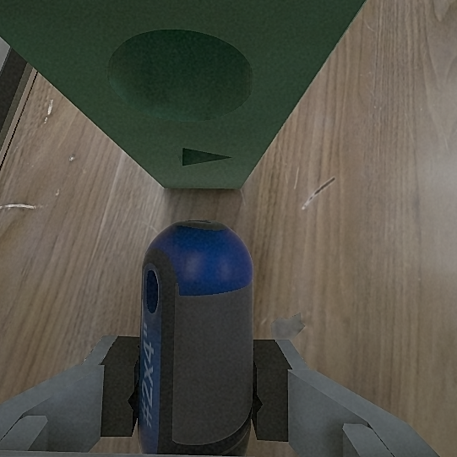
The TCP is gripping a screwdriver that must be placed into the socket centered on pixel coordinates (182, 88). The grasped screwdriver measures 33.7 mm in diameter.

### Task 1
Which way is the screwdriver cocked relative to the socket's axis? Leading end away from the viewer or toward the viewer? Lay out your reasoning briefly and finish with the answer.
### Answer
If it were straight, the screwdriver would be seen about 87° from end-on
It's seen about 94° from end-on
Its tail end leans 94 - 87 = 7° away from the viewer, so its leading end points toward the viewer
=> Toward
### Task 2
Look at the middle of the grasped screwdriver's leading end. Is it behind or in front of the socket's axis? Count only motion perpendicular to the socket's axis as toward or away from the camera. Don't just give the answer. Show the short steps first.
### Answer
Leading end at [198, 220], socket at [182, 88]
Gap along the axis ≈ 31.1 mm
Pushed straight in, it lands at [200, 128]
Its miss has a component of 37.8 px away from the viewer
Scale that way ≈ 1.72 px/mm
Offset = 37.8 / 1.72 = 22.0 mm
=> Behind
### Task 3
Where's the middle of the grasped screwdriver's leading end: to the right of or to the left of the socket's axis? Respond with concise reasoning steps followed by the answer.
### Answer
Leading end at [198, 220], socket at [182, 88]
Gap along the axis ≈ 31.1 mm
Pushed straight in, it lands at [200, 128]
Its miss has a component of 19.1 px to the right
Scale that way ≈ 3.41 px/mm
Offset = 19.1 / 3.41 = 5.6 mm
=> Right
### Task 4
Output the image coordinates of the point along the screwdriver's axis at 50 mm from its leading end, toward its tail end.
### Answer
[195, 388]
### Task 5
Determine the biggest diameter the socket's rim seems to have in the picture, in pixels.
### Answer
147 px
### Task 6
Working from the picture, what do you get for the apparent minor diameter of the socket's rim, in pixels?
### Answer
91 px
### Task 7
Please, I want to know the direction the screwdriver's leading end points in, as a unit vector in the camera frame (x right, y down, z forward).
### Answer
[0.02, -1.00, 0.07]
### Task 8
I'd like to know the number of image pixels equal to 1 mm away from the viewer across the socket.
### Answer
2.4
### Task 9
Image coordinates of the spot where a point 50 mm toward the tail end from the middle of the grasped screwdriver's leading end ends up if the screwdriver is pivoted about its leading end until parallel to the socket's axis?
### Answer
[195, 404]
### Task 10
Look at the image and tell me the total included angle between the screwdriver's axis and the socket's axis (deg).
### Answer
7 degrees
